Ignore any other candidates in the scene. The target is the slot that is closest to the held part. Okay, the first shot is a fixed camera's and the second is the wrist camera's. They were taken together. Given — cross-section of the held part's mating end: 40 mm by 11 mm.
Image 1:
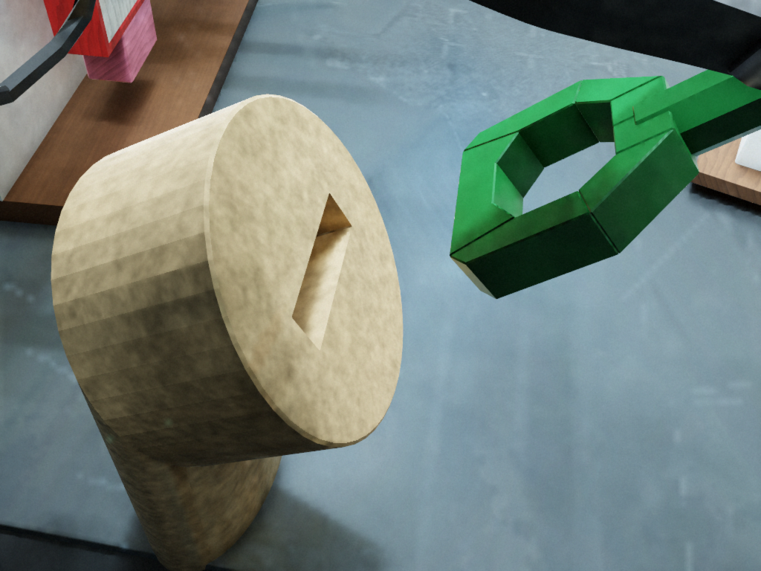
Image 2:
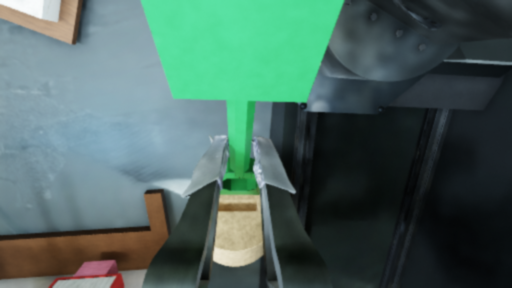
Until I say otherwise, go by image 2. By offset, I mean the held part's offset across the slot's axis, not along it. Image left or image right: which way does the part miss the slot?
Image right

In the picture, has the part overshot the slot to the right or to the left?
It has overshot to the right.

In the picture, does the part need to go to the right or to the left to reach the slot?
It needs to go to the left.

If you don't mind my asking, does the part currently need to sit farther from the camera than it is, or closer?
farther

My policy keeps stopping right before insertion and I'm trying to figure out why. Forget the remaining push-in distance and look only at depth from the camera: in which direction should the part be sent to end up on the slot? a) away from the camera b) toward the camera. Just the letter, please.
a

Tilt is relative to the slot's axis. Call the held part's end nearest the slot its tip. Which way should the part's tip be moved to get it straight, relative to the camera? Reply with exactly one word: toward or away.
toward

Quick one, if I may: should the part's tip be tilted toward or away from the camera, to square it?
Toward

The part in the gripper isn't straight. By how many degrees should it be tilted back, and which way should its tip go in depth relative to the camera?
10.9°, tip toward the camera
